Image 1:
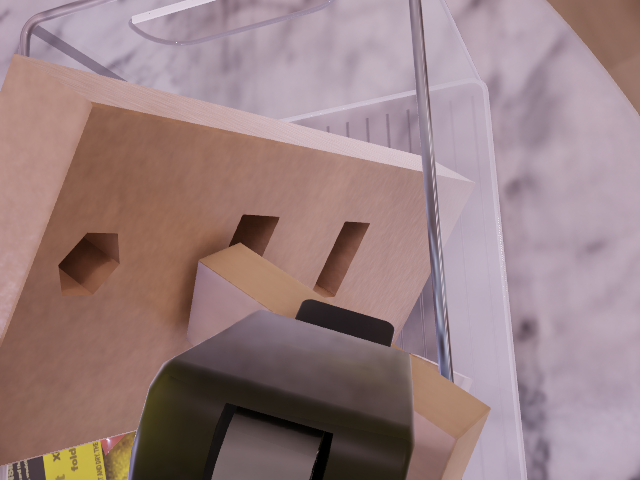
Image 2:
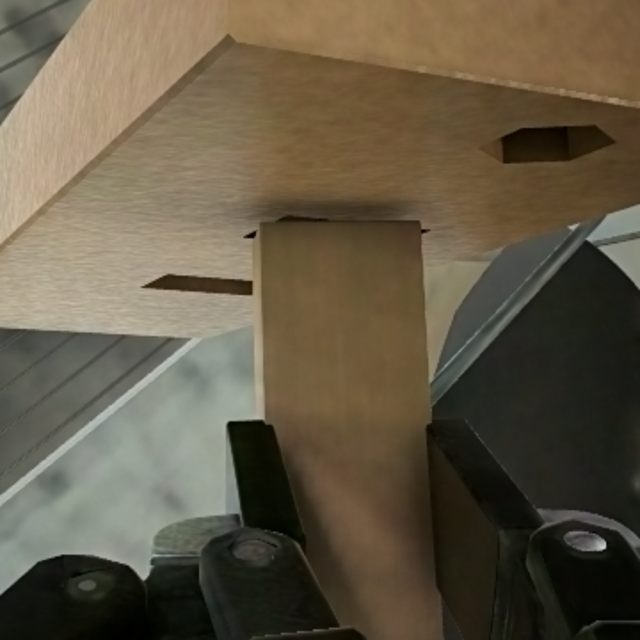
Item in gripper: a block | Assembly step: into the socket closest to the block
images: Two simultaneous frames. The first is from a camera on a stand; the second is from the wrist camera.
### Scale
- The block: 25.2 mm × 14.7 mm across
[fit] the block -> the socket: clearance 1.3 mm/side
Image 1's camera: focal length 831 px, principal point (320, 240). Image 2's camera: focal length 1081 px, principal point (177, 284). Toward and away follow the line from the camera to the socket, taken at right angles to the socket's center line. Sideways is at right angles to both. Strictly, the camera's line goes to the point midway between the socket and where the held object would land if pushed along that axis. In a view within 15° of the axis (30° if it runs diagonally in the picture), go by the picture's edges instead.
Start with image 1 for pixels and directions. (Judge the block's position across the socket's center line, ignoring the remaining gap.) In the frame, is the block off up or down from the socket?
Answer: down
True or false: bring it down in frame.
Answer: False
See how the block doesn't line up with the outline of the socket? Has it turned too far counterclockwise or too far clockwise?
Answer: counterclockwise
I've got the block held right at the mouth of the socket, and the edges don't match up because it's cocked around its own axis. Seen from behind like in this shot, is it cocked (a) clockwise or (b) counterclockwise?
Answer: b
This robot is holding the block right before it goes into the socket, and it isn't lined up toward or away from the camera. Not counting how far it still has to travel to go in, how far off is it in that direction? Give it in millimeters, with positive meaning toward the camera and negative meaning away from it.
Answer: +7.9 mm
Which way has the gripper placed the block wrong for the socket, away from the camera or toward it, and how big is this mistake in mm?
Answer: Toward the camera, 7.9 mm.
